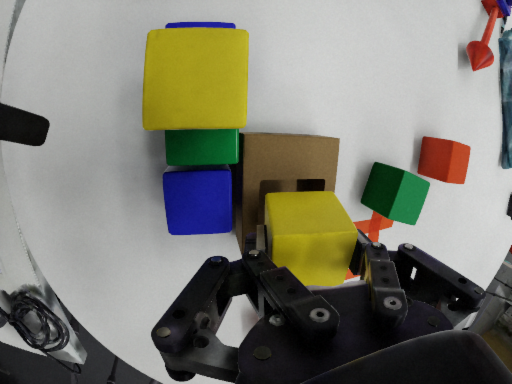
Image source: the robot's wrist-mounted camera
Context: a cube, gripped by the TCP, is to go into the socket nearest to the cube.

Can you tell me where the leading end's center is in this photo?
(297, 219)
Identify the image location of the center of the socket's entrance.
(291, 212)
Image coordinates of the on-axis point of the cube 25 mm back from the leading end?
(303, 240)
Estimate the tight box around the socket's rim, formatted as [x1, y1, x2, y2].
[256, 178, 325, 244]
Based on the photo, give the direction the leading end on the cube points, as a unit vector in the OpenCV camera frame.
[-0.01, -0.47, 0.88]
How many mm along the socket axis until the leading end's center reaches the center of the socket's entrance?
14.4 mm
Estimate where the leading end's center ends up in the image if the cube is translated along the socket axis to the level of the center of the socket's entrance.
(291, 212)
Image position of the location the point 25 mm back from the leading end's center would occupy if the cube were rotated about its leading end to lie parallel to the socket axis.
(310, 233)
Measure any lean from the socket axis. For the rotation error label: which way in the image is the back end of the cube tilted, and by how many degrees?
Left, 11°
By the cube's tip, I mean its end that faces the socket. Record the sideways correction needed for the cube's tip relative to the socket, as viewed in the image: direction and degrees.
Left, 11°
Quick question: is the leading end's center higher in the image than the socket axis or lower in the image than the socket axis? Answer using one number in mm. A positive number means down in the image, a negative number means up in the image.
+0.7
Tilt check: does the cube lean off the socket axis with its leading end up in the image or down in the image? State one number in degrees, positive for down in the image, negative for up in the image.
-12
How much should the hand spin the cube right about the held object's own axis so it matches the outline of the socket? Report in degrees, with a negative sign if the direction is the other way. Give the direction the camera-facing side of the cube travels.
+4
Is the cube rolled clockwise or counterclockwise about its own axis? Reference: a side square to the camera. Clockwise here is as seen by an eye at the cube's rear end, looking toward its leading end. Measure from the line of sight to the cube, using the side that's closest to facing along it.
Clockwise
